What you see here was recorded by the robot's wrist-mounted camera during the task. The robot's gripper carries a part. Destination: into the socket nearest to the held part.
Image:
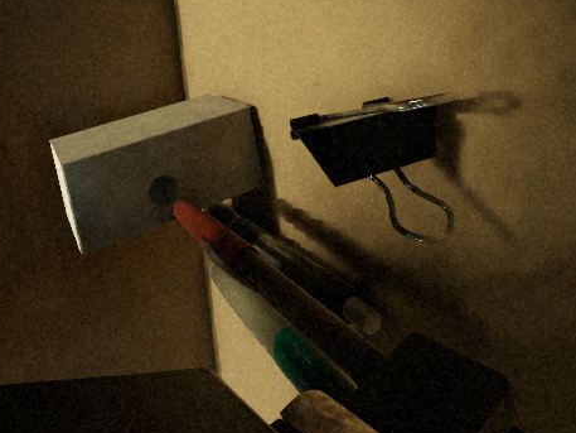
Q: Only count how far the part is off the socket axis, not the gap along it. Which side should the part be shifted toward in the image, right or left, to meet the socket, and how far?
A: Left, 6.1 mm
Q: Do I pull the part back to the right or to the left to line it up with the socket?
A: left
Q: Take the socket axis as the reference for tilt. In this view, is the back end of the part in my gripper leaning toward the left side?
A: No
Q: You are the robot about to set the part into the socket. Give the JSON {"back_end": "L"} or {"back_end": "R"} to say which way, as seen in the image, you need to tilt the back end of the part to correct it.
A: {"back_end": "L"}
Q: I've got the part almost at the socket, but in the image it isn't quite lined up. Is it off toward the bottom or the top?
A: bottom
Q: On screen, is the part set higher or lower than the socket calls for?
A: lower
